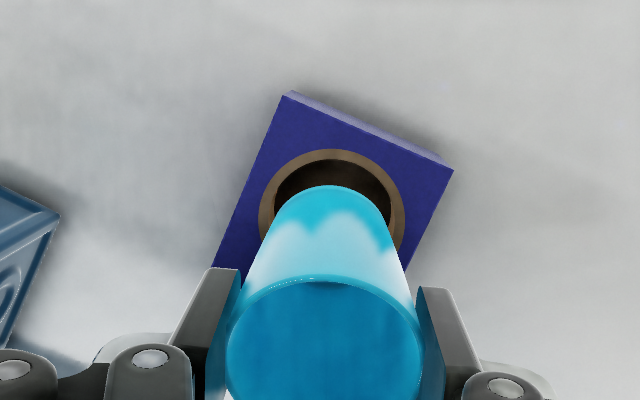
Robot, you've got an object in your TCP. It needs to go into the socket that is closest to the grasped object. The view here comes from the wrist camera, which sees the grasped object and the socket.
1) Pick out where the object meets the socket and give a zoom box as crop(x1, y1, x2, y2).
crop(170, 40, 530, 400)
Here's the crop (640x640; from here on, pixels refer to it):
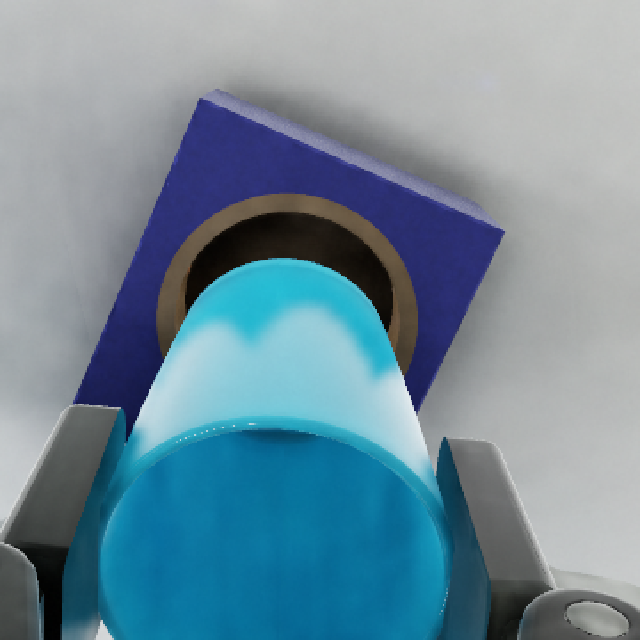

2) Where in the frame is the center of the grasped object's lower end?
(283, 350)

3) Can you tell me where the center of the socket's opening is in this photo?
(286, 323)

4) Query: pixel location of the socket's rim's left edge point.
(174, 322)

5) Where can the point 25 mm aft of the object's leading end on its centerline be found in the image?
(278, 439)

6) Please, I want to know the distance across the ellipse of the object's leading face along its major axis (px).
207

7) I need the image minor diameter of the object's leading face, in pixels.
182

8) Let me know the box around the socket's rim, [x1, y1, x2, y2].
[175, 212, 398, 429]

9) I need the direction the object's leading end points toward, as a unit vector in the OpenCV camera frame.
[0.04, -0.41, 0.91]

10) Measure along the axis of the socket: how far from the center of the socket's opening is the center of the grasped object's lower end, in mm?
Unclear from nearly end-on: probably 0 to 14 mm. A side view would help.

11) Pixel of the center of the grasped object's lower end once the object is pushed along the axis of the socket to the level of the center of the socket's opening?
(284, 337)

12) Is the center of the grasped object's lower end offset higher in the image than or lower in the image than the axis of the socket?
lower

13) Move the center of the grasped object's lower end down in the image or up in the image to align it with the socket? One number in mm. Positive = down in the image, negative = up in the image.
-2.3

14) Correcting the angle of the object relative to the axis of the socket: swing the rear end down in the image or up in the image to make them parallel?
up

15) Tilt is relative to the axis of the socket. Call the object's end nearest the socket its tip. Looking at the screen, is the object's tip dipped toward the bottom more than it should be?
No

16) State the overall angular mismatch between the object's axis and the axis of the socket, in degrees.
13
